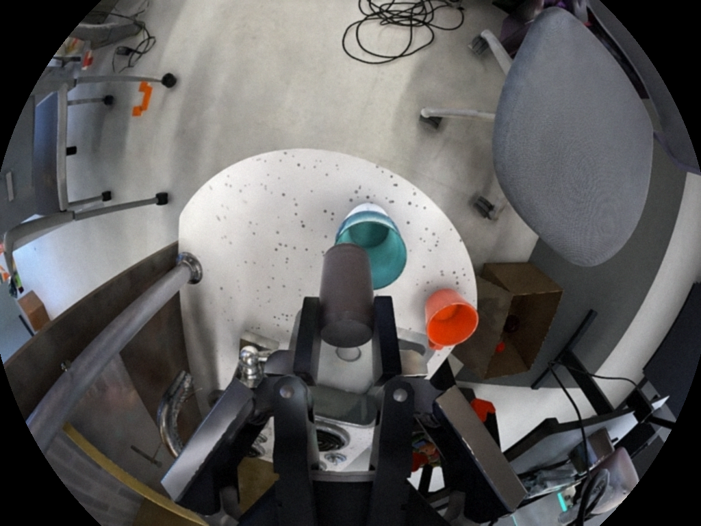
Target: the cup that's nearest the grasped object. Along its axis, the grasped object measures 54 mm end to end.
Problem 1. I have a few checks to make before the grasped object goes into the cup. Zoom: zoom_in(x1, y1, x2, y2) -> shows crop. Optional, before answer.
zoom_in(230, 150, 430, 350)
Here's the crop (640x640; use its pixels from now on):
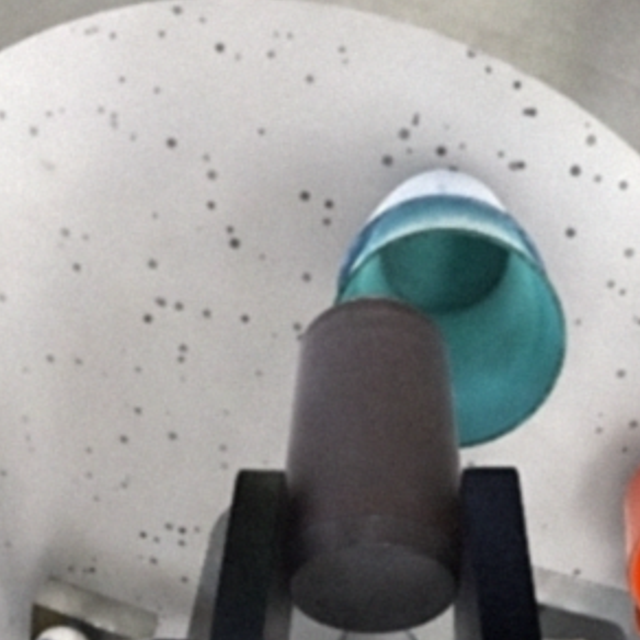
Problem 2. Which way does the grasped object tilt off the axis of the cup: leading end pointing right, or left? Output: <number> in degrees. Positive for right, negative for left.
-5
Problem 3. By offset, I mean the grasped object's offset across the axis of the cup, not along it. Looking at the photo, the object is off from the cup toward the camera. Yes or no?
Yes
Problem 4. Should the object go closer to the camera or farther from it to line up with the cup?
Farther
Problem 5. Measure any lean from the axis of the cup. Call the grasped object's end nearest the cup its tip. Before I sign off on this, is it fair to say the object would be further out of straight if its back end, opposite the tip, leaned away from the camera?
Yes
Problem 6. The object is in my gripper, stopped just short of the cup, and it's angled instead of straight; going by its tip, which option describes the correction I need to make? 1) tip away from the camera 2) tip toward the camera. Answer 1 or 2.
1
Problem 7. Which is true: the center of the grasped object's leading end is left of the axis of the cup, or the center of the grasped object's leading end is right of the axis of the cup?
left
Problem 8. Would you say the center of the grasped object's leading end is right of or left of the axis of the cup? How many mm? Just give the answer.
14 mm left
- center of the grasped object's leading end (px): [373, 345]
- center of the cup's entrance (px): [446, 344]
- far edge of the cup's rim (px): [436, 443]
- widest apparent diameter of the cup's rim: 227 px
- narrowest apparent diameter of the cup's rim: 207 px
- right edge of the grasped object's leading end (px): [439, 347]
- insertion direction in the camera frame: [0.06, -0.40, 0.91]
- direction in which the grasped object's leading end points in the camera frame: [-0.01, -0.66, 0.75]
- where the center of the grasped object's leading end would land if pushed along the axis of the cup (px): [376, 327]
